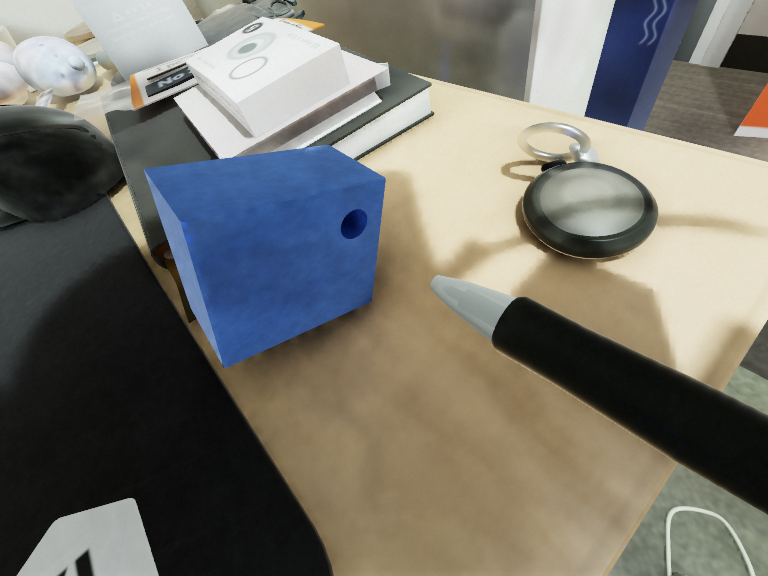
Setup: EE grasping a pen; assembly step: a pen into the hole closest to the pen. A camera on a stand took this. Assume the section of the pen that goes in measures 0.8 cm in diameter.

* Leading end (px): (435, 282)
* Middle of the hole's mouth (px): (354, 224)
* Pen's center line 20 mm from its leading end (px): (522, 329)
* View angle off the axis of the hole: 46°
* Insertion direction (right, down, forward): [-0.63, -0.54, 0.55]
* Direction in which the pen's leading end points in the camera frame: [-0.69, -0.43, 0.58]

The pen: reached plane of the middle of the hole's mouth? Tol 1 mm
No
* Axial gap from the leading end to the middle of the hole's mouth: 30.6 mm
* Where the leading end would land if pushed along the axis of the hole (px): (352, 220)

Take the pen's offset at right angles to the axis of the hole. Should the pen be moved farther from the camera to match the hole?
Yes

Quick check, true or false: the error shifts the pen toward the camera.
True

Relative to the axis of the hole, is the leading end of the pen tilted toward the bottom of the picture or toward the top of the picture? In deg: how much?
7° down
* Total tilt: 7°
